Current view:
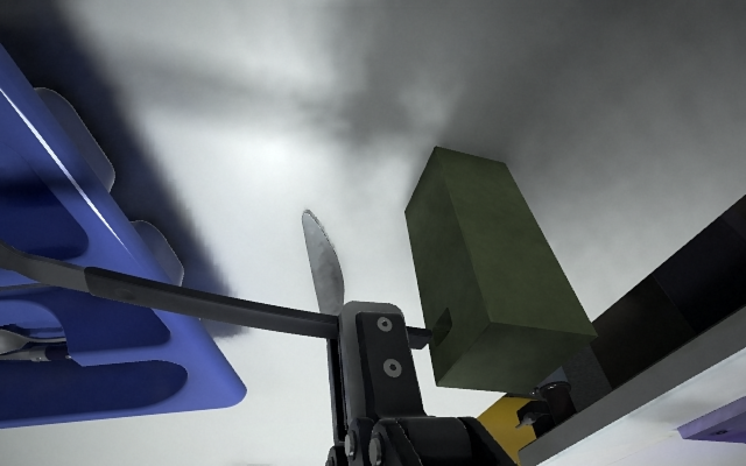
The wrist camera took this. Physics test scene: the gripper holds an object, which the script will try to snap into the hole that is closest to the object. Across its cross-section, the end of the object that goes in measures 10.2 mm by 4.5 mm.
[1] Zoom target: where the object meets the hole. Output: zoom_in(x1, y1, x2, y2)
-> zoom_in(390, 300, 510, 420)
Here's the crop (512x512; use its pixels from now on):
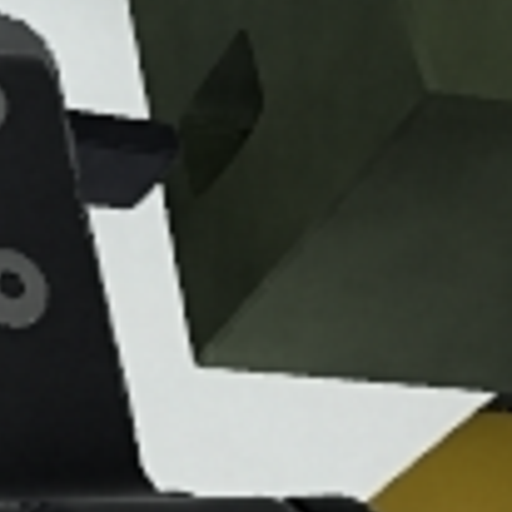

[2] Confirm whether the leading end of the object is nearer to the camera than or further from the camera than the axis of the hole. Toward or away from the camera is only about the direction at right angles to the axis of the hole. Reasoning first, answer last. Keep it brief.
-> Leading end at (162, 171), hole at (220, 116)
Gap along the axis ≈ 2.3 mm
Pushed straight in, it lands at (188, 174)
Its miss has a component of 27.4 px further from the camera
Scale that way ≈ 5.12 px/mm
Offset = 27.4 / 5.12 = 5.4 mm
Answer: Further

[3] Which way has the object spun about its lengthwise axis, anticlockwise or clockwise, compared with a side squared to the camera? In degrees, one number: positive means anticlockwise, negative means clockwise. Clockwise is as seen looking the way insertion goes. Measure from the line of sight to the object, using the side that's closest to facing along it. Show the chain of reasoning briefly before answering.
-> Across its leading end, its midline runs from (160, 152) to (165, 190)
Square to the camera, that would run from (166, 149) to (159, 193)
So it's rolled about 34° anticlockwise
Answer: 34

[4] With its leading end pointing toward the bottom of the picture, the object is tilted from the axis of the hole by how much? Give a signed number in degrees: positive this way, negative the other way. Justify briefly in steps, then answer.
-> Leading end at (162, 171)
10 mm back along its center line: (53, 150)
If it were straight, that would be at (53, 158)
The difference has a component of 7.7 px toward the top of the picture
At about 12.3 px/mm, that's 7.7 / 12.3 = 0.6 mm
Its back end leans asin(0.6 / 10) = 3° that way, so its leading end points toward the bottom of the picture
Answer: 3

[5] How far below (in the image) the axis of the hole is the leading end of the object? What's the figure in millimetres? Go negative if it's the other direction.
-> 5.0

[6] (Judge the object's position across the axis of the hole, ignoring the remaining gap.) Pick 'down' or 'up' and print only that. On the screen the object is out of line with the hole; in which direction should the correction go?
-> up
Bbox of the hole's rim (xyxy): [180, 29, 262, 196]
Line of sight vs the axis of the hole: 64°
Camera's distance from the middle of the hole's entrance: 14.6 cm
